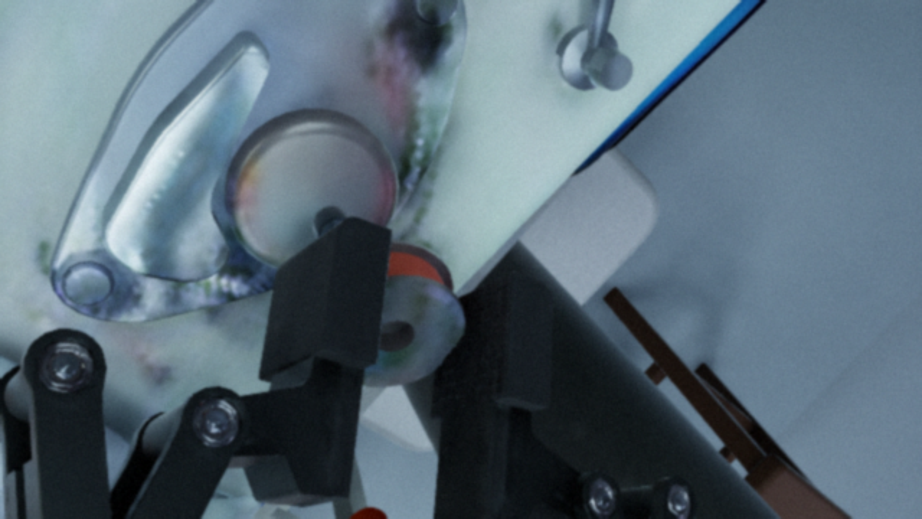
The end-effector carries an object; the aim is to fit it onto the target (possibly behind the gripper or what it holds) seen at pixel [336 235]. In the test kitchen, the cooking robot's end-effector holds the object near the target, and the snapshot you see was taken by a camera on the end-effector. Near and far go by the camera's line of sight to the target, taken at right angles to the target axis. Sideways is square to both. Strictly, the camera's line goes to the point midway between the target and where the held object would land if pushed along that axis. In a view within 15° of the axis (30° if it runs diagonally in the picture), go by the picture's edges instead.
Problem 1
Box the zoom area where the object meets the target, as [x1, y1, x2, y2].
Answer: [310, 200, 510, 400]
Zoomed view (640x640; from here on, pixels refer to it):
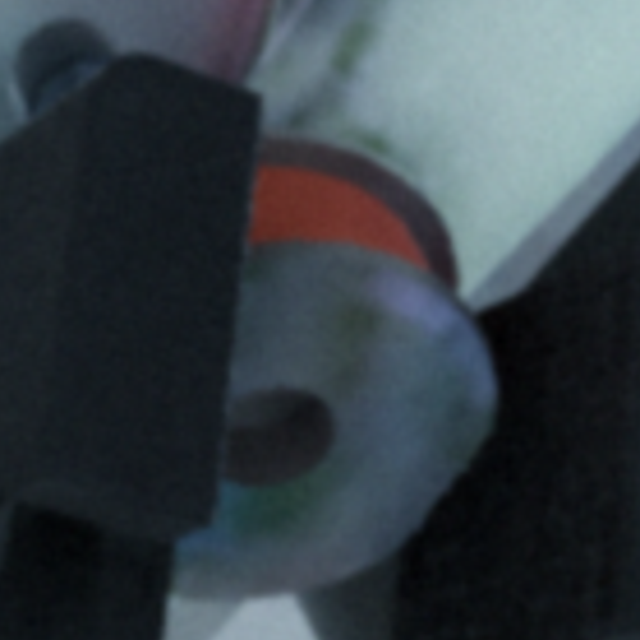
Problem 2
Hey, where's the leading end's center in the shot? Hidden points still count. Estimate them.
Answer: [233, 305]
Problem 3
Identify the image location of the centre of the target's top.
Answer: [86, 112]
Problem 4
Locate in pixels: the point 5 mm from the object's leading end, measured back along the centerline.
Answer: [250, 378]
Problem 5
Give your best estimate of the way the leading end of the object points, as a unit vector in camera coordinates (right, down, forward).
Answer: [-0.22, -0.63, 0.75]
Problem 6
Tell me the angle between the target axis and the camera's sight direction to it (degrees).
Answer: 28.7
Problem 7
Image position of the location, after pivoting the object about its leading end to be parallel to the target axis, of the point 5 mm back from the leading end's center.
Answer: [263, 359]
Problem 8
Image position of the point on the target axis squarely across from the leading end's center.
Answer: [112, 161]
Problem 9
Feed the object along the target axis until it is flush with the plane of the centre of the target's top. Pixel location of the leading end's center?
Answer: [203, 253]
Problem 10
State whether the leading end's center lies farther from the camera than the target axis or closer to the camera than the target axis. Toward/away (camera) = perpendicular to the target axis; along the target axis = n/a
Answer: farther
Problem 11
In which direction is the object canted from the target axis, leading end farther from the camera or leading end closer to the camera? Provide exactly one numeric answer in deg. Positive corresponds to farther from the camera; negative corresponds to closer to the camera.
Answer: -7.8
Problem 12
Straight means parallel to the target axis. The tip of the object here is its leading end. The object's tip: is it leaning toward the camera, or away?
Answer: toward
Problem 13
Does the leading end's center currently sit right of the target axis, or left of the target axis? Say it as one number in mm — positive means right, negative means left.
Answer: 1.6
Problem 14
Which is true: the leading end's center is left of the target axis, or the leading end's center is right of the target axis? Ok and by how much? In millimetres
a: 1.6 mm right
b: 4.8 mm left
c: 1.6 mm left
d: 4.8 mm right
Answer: a
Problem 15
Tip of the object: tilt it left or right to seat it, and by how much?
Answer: Left by 10.7°
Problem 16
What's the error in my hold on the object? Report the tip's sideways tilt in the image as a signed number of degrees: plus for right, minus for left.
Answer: 10.7°
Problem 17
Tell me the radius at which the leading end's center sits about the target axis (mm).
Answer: 10.0
